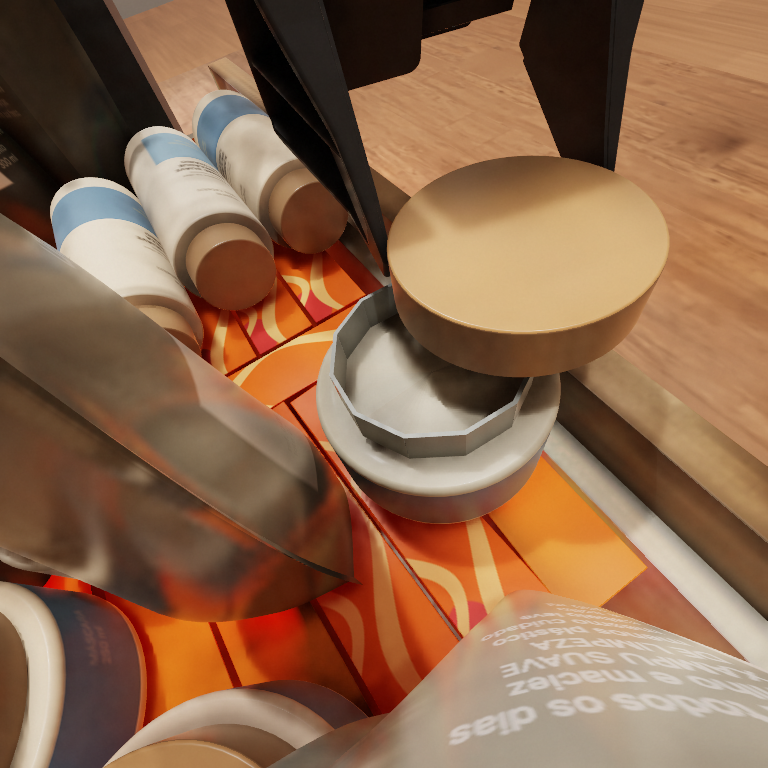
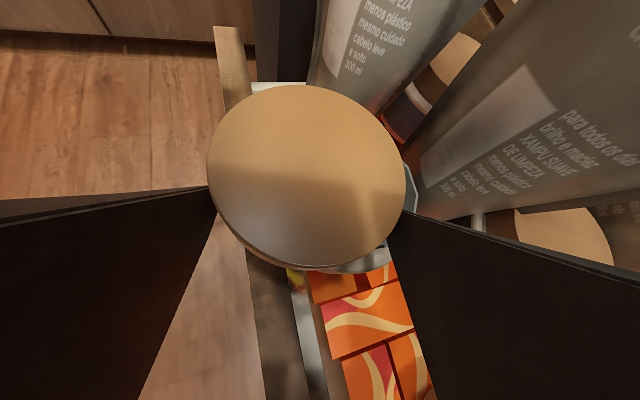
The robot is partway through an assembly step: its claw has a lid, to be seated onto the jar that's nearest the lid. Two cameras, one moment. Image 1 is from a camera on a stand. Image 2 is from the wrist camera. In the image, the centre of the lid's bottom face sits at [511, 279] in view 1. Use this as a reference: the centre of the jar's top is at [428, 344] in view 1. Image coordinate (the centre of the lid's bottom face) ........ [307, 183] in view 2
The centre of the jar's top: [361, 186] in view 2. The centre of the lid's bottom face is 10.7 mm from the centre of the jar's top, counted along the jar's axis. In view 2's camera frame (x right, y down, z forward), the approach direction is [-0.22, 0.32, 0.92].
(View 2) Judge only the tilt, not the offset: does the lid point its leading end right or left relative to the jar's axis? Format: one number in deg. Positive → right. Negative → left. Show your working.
Leading end at [307, 183]
10 mm back along its center line: [311, 173]
If it were straight, that would be at [311, 173]
The difference has a component of 0.2 px right
At about 2.37 px/mm, that's 0.2 / 2.37 = 0.1 mm
Its tail end leans asin(0.1 / 10) = 1° that way, so its leading end points left
=> -1
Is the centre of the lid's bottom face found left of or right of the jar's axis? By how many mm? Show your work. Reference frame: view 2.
Leading end at [307, 183], jar at [361, 186]
Gap along the axis ≈ 10.7 mm
Pushed straight on, it lands at [304, 191]
Its miss has a component of 58.0 px left
Scale that way ≈ 1.84 px/mm
Offset = 58.0 / 1.84 = 31.5 mm
=> 31.5 mm left
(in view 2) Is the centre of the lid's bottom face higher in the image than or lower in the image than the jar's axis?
lower
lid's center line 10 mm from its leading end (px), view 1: [514, 255]
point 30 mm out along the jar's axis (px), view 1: [421, 277]
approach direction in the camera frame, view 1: [0.16, 0.54, 0.83]
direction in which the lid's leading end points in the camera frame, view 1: [0.16, 0.53, 0.83]
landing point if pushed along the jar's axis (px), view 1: [508, 302]
